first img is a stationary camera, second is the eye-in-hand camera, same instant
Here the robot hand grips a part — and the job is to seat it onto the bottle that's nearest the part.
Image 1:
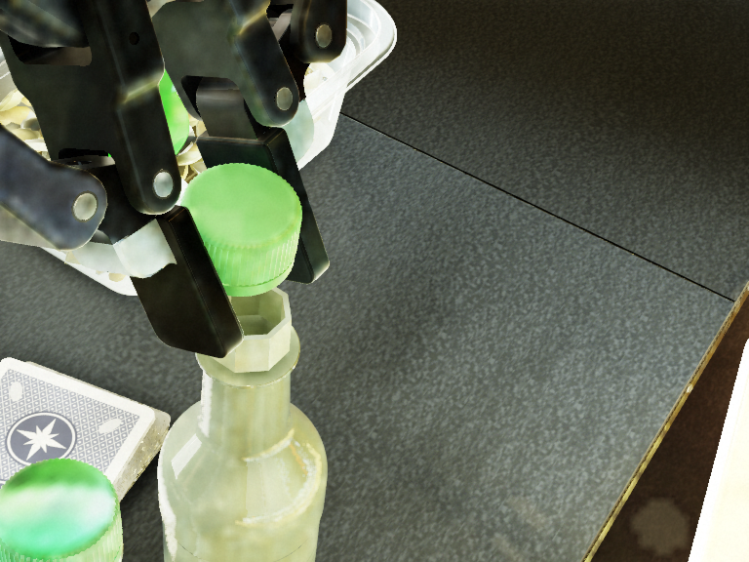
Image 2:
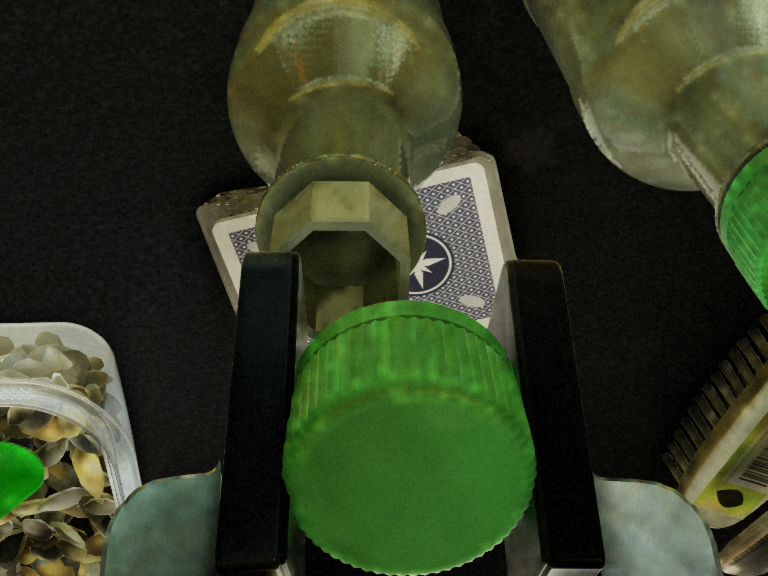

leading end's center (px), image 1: (236, 251)
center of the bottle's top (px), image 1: (249, 308)
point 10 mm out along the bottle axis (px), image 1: (250, 280)
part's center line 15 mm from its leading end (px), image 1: (242, 205)
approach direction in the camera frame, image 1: [-0.09, 0.68, 0.72]
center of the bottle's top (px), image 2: (338, 283)
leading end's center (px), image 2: (403, 398)
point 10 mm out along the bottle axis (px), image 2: (337, 324)
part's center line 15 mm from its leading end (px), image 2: (410, 483)
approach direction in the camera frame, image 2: [-0.02, -0.55, 0.83]
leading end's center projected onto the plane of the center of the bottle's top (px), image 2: (395, 272)
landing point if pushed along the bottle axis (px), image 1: (234, 331)

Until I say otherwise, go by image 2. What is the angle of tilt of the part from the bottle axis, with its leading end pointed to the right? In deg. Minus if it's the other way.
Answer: 0

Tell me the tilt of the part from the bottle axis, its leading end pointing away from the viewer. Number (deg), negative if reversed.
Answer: 5

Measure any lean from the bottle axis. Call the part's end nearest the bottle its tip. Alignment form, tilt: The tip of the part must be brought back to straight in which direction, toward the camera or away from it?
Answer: The tip must be brought back 5° toward the camera.

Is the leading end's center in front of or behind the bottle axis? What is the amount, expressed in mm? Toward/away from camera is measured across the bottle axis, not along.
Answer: in front, 2 mm

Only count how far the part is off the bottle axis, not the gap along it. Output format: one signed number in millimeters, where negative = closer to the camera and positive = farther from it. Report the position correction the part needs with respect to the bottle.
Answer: 2

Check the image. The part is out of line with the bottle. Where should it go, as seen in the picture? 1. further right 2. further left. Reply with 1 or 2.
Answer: 2

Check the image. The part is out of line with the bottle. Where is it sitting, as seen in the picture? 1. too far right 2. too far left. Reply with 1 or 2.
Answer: 1

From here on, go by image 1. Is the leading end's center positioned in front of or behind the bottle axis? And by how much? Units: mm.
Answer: in front, 7 mm

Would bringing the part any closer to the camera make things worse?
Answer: Yes

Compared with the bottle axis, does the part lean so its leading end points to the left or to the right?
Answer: left

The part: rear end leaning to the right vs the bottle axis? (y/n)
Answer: yes
